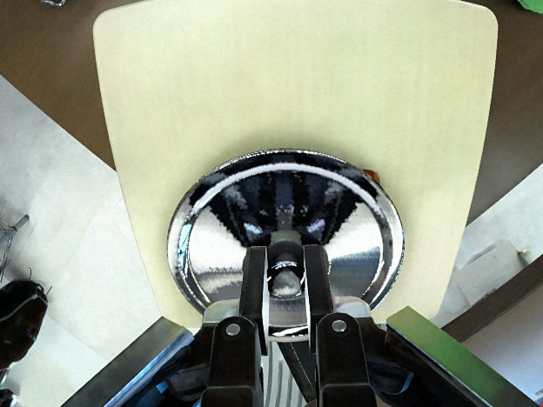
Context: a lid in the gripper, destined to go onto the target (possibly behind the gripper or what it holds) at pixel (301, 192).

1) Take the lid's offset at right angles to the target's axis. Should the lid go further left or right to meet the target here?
right
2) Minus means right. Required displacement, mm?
-9 mm
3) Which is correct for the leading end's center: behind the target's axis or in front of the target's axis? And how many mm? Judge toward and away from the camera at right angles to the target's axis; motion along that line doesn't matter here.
Behind, 27 mm
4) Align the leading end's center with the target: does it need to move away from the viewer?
No
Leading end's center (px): (279, 257)
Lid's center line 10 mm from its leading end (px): (279, 273)
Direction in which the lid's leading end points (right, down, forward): [-0.04, -0.59, 0.81]
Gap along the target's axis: 4 mm
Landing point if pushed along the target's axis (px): (279, 251)
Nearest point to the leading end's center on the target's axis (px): (302, 197)
